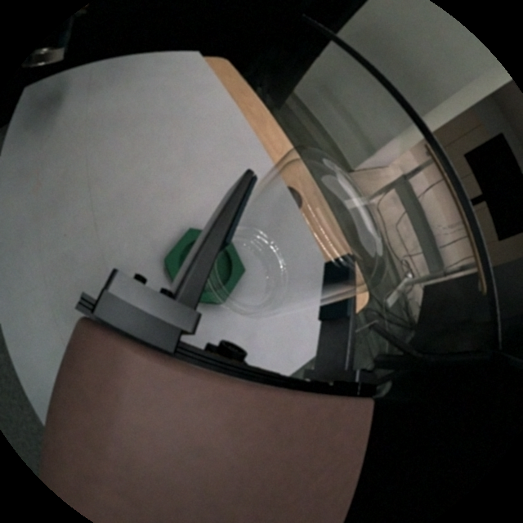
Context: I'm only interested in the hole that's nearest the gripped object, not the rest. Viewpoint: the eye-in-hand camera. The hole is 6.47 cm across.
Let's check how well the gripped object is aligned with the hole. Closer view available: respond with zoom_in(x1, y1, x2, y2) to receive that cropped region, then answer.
zoom_in(90, 150, 380, 440)
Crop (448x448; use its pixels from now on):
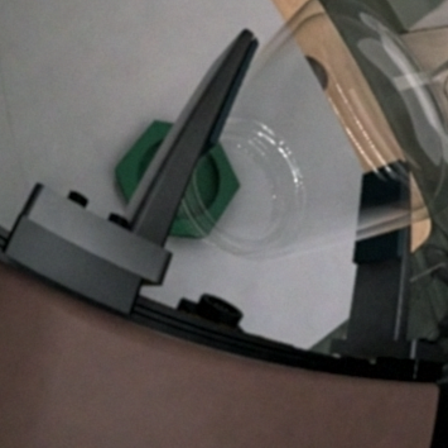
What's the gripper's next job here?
Swing the gripped object's back end 12 deg to the left and 8 deg toward the bottom of the picture, pivoting on its bottom. Shift the gripped object 12.1 mm to the left and 28.7 mm toward the top of the picture. Then push it straight in.
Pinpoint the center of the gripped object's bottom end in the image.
(228, 194)
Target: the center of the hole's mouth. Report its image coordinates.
(179, 177)
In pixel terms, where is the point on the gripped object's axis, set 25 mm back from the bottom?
(256, 177)
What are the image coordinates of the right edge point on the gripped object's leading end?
(276, 202)
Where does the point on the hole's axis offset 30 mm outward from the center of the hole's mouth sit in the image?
(186, 166)
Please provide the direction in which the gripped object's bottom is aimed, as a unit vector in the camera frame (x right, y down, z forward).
[-0.59, 0.35, 0.73]
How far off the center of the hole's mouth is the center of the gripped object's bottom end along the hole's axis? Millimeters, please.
Can't tell exactly at this size: roughly 70 to 96 mm. A closer look would help.
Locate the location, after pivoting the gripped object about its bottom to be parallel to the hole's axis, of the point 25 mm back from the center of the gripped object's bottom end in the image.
(245, 183)
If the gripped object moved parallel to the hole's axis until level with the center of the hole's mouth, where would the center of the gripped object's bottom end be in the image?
(193, 216)
